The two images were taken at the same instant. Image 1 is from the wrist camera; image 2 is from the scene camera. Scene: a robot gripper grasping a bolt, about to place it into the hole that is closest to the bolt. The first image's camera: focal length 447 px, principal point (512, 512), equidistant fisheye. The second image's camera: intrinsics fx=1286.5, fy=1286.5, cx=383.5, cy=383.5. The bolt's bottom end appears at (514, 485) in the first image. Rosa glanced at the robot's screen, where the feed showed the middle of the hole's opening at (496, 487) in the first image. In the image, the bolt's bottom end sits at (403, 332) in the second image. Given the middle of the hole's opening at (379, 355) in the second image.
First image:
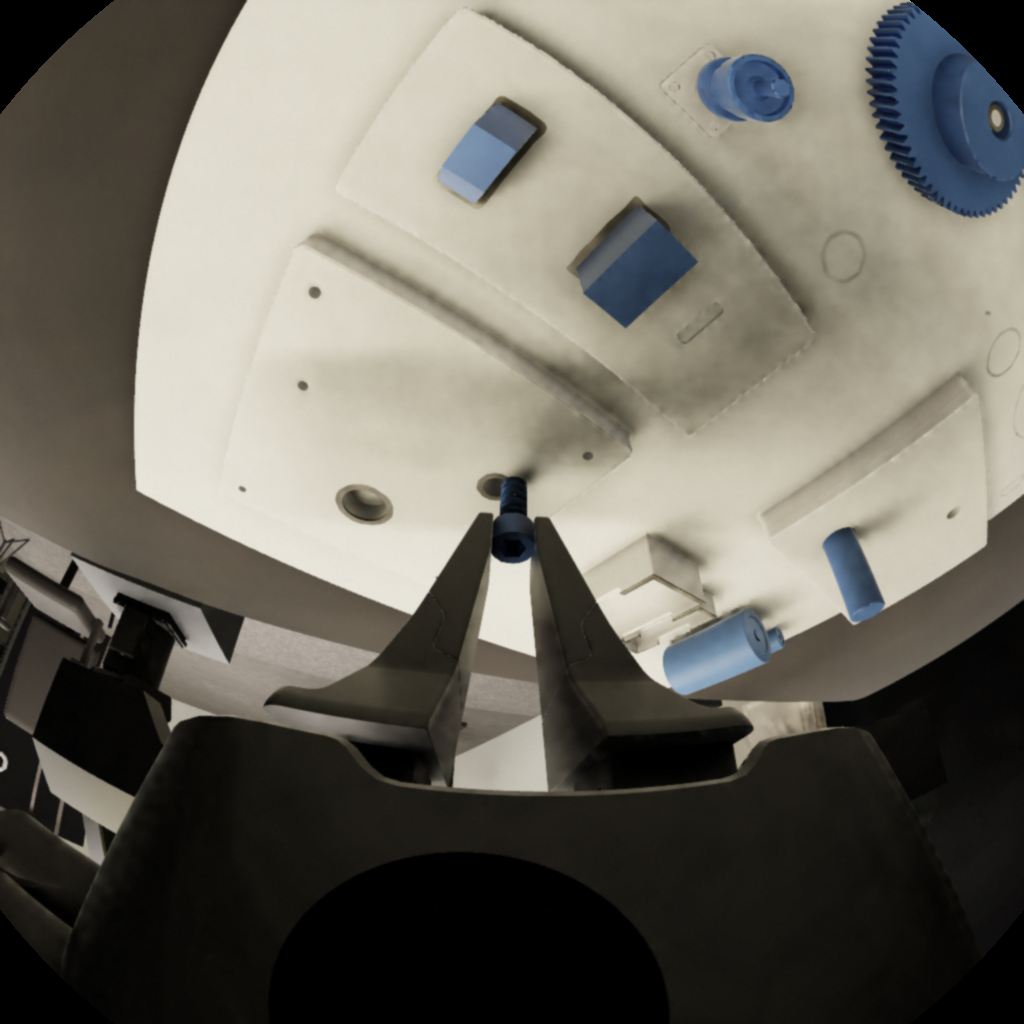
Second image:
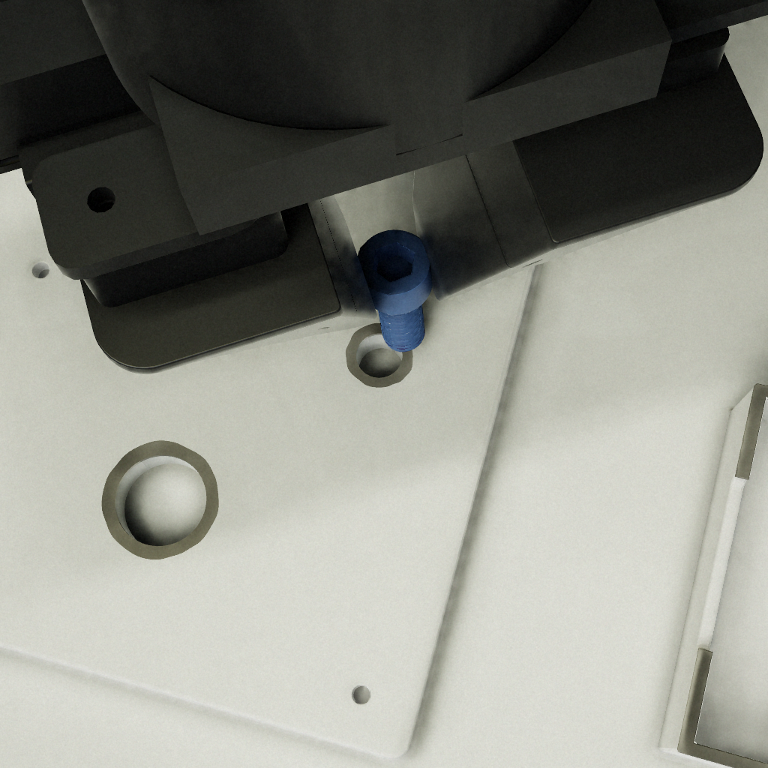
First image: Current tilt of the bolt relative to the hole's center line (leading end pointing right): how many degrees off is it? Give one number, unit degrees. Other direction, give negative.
-0.3

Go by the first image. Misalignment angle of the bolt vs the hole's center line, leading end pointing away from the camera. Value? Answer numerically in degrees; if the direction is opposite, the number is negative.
8.3

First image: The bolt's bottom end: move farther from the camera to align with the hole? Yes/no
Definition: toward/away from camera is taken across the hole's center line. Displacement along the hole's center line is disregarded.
yes

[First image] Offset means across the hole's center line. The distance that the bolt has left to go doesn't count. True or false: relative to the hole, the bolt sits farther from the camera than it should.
False

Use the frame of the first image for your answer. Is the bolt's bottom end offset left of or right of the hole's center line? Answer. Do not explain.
right

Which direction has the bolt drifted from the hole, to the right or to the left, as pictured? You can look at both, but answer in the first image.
It has drifted to the right.

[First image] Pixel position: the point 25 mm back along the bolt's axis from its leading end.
(512, 540)

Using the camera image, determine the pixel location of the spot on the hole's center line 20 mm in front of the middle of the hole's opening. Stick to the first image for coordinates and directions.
(492, 536)

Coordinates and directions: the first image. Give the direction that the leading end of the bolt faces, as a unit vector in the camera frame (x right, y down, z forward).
[0.02, -0.66, 0.75]

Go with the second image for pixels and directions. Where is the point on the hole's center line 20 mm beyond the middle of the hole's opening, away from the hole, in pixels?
(375, 323)

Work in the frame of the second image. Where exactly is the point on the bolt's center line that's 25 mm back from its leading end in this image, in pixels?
(394, 270)

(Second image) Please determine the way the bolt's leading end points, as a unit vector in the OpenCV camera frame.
[0.07, 0.39, 0.92]

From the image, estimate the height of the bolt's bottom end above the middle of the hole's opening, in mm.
1.0 mm

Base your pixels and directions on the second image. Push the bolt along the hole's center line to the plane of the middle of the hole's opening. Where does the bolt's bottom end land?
(403, 333)

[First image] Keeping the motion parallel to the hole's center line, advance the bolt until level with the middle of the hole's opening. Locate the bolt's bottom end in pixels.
(514, 483)

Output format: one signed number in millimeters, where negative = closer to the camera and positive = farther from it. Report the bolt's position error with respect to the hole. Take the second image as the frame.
3.8

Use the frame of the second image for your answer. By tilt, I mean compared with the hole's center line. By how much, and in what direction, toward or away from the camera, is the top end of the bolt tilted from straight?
8.1° away from the camera
